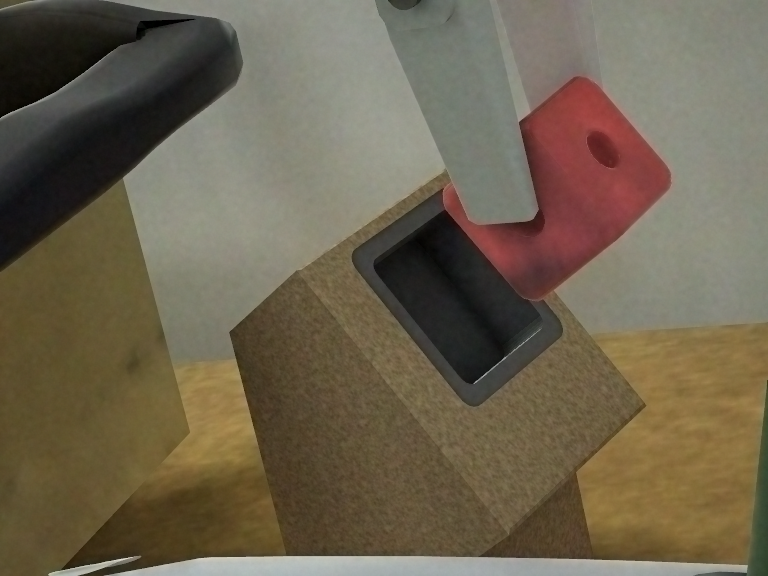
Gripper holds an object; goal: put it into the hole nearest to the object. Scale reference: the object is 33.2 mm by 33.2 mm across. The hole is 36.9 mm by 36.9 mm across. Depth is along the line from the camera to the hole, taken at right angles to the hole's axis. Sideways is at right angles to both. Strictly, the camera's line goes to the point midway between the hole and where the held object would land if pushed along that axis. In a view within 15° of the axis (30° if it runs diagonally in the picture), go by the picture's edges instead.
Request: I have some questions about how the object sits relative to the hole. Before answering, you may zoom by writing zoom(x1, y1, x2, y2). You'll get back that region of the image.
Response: zoom(310, 70, 750, 510)
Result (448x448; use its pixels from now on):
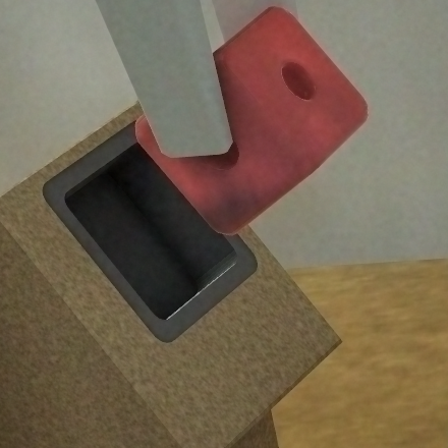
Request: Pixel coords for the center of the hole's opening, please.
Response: (152, 228)
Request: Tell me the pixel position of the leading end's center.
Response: (205, 159)
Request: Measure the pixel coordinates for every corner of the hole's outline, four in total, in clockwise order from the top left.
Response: (59, 197), (143, 137), (241, 258), (162, 324)
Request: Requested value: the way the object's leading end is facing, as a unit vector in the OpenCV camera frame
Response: [-0.58, 0.50, 0.65]
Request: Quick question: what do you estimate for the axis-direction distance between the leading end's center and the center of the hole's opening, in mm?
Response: 26 mm
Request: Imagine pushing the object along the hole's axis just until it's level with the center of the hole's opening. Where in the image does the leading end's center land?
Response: (139, 215)
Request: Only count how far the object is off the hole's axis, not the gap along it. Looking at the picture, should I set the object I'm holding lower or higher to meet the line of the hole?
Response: lower
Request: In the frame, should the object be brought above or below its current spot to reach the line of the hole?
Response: Below
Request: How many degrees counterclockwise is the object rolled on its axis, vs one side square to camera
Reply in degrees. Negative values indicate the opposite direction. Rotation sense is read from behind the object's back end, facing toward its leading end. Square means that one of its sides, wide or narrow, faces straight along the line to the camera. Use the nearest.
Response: +1
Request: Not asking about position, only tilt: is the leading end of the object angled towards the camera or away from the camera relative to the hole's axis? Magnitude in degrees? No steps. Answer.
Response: Towards, 1°
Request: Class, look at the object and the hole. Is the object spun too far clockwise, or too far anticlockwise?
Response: anticlockwise
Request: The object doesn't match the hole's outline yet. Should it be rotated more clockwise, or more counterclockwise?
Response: It should be rotated more clockwise.
